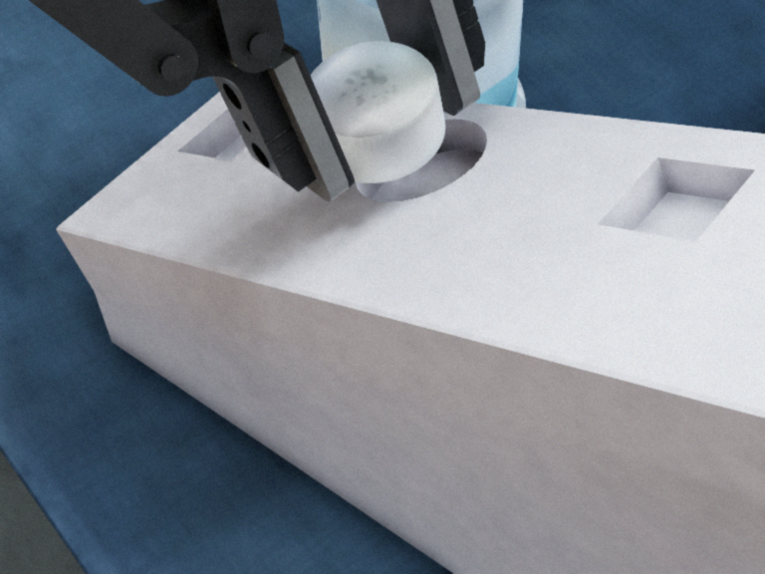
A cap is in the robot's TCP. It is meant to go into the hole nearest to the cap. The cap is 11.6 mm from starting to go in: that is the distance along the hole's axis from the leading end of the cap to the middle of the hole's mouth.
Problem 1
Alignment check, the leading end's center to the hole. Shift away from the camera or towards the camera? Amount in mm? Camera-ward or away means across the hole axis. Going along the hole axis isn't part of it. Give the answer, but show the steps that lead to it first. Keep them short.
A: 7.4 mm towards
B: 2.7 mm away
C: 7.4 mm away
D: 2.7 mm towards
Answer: Leading end at (379, 133), hole at (420, 159)
Gap along the axis ≈ 11.6 mm
Pushed straight in, it lands at (397, 175)
Its miss has a component of 5.6 px towards the camera
Scale that way ≈ 2.1 px/mm
Offset = 5.6 / 2.1 = 2.7 mm
Answer: B

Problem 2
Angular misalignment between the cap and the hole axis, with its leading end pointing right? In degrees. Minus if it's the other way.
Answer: -7

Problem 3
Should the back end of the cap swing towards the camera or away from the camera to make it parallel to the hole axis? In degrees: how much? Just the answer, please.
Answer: Away, 18°

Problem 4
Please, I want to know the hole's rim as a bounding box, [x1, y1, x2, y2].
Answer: [355, 119, 486, 201]

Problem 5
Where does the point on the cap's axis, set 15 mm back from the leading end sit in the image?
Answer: (368, 86)

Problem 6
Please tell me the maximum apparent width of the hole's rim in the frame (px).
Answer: 139 px

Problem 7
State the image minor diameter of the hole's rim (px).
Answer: 67 px

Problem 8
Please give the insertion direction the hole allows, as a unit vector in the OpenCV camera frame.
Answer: [0.35, 0.76, 0.55]

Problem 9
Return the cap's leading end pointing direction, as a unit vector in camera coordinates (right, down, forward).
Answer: [0.16, 0.60, 0.78]

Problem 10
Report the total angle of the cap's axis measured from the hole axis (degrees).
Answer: 20°
